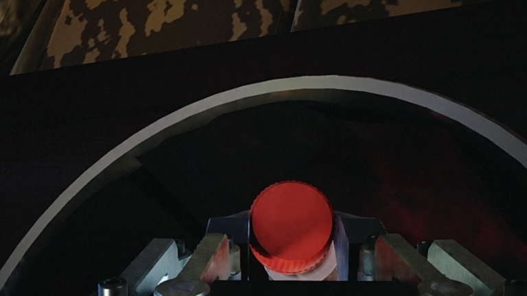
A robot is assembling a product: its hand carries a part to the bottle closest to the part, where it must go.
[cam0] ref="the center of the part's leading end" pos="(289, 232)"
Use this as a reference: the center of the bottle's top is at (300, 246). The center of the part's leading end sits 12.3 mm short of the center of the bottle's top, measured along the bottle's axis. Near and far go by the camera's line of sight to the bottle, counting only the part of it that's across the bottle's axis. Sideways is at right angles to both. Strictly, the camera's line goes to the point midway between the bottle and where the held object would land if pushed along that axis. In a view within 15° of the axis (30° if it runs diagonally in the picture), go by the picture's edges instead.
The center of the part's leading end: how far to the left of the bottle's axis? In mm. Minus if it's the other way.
0.0
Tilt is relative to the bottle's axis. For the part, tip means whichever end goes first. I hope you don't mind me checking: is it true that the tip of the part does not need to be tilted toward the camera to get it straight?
No
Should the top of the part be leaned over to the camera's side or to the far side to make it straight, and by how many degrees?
To the far side, 25 degrees.
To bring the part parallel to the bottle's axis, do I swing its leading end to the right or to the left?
Right
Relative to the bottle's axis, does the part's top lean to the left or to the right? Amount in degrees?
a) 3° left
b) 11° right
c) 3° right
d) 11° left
b
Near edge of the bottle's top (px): (325, 275)
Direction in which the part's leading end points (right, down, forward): [-0.02, 0.36, 0.93]
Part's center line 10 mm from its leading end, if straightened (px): (279, 220)
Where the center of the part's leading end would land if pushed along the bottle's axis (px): (301, 246)
